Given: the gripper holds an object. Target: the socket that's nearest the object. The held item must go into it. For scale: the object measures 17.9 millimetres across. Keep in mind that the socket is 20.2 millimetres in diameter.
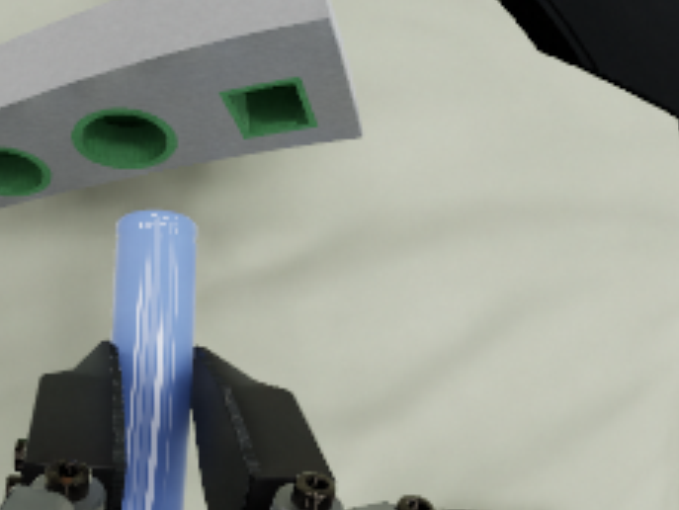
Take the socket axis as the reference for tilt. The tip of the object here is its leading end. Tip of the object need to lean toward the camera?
No

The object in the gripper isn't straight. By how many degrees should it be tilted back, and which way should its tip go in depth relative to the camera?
10°, tip away from the camera

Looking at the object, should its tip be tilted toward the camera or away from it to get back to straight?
away

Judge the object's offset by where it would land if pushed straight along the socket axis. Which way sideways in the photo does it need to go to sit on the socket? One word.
left

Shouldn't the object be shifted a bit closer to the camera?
Yes
